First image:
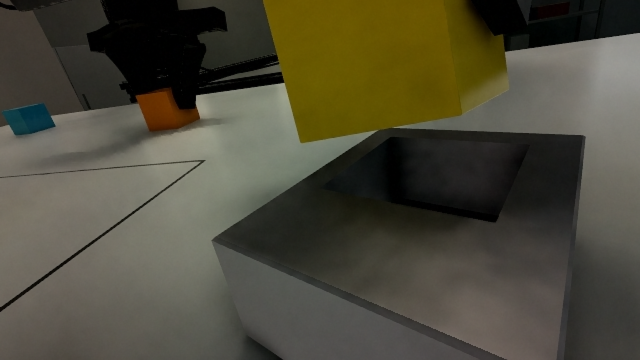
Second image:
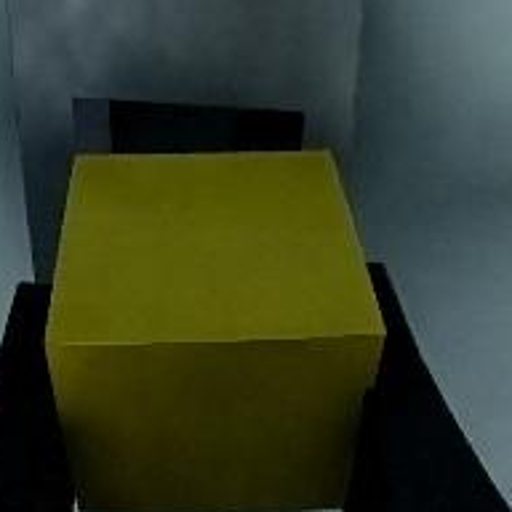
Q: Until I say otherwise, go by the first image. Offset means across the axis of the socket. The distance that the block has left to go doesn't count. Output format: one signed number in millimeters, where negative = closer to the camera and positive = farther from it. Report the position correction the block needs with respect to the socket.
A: -3
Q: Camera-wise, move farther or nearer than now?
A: Nearer
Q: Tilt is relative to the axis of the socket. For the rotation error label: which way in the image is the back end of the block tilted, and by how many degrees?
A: Left, 8°
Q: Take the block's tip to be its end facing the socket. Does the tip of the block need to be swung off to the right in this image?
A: No.
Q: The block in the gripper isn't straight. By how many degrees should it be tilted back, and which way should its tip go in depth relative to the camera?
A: 10°, tip away from the camera
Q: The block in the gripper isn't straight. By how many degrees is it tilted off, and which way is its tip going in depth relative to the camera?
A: 10°, tip toward the camera
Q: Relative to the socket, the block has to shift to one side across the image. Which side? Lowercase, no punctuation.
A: right
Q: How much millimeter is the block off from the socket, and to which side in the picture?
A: 5 mm to the left
